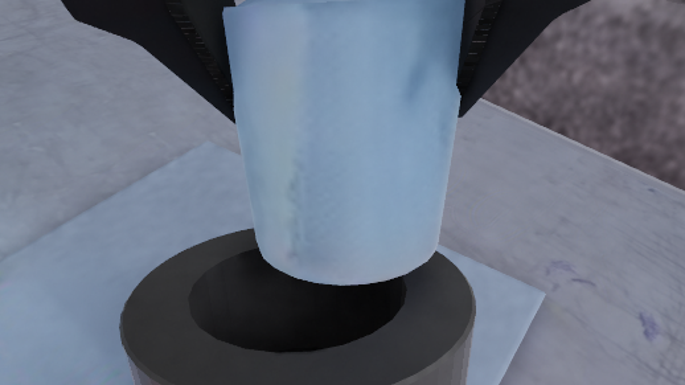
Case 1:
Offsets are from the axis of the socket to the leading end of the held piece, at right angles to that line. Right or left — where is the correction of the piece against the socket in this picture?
Left
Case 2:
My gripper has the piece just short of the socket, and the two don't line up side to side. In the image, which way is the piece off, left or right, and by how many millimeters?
Right, 9.5 mm
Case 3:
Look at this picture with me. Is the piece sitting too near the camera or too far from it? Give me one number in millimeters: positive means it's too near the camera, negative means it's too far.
-8.5 mm
